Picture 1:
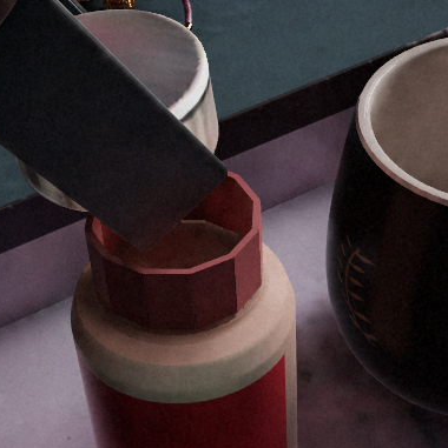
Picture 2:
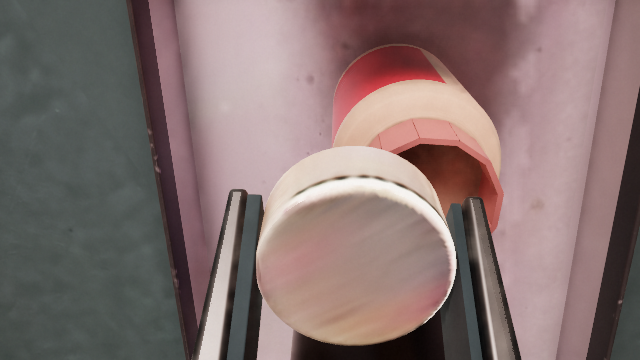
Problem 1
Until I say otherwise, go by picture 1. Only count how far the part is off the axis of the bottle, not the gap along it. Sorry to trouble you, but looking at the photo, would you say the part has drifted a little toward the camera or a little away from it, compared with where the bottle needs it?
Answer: away
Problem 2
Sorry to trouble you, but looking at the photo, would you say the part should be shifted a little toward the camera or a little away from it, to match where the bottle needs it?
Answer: toward
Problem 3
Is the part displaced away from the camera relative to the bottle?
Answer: Yes
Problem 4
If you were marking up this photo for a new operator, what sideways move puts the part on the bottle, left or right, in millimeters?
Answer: Right, 9 mm
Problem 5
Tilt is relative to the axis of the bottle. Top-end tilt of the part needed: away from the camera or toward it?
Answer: The top end needs tilting 3° away from the camera.
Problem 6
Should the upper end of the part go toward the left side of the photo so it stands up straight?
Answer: No
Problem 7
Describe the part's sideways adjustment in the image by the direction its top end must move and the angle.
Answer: Right, 5°
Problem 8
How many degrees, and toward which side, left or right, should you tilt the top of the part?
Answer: 5 degrees, right
